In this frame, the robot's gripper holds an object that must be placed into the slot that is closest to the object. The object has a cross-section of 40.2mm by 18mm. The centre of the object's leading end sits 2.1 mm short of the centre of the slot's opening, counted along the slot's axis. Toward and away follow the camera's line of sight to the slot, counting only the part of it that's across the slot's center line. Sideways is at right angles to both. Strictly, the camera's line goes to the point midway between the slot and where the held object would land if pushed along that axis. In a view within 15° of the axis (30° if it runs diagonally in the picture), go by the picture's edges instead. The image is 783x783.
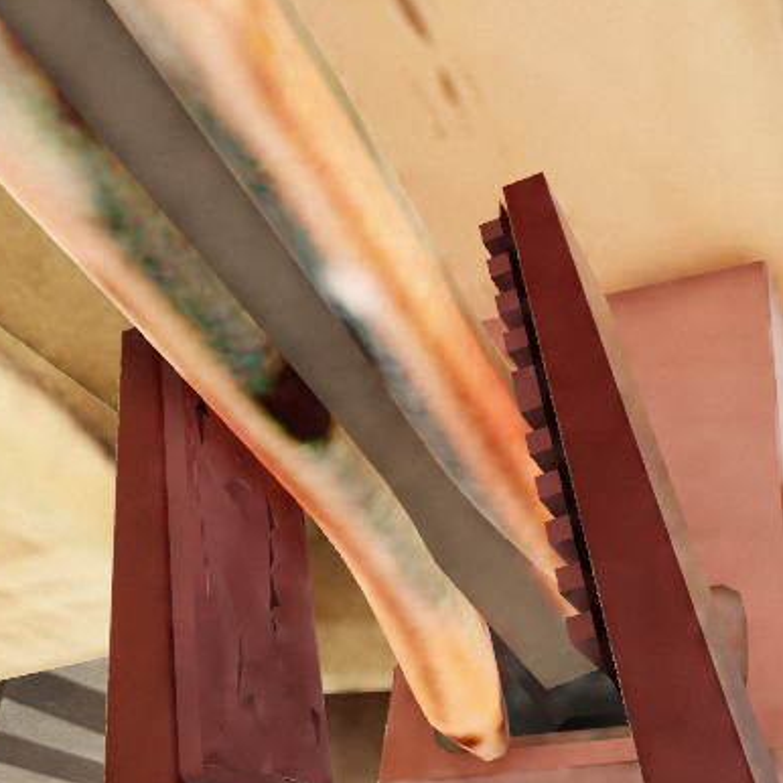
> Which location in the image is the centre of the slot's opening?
(586, 669)
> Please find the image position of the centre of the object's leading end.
(579, 663)
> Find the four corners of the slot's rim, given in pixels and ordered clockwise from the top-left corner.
(466, 628), (719, 595), (723, 716), (454, 742)
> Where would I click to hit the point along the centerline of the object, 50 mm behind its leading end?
(446, 483)
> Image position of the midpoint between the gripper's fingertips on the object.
(378, 323)
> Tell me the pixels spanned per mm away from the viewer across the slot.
5.8
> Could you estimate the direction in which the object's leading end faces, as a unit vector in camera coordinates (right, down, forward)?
[0.29, 0.54, 0.79]
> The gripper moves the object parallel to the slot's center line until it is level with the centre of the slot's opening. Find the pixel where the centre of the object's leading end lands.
(584, 669)
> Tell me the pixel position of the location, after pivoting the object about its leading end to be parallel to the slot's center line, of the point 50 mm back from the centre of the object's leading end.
(431, 480)
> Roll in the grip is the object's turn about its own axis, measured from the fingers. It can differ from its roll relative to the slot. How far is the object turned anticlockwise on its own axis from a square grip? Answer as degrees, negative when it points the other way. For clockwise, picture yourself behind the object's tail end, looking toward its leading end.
7
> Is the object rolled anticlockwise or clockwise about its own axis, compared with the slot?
Anticlockwise
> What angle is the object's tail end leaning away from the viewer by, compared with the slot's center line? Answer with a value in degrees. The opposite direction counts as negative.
-2
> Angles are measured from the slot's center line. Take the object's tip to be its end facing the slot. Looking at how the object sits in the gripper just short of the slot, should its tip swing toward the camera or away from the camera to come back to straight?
Its tip should swing 2° toward the camera.
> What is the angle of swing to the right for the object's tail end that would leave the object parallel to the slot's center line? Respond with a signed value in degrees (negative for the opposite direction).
-1
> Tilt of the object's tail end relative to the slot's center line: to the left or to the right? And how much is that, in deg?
Right, 1 degree
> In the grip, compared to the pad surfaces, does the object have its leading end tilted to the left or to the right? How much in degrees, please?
Left, 1 degree
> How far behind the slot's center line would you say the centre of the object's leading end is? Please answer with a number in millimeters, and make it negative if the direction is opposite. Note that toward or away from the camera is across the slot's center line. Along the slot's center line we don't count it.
0.2
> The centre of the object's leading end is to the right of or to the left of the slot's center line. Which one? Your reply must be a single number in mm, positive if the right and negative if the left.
-0.3
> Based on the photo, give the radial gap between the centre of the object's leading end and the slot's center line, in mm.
0.3 mm
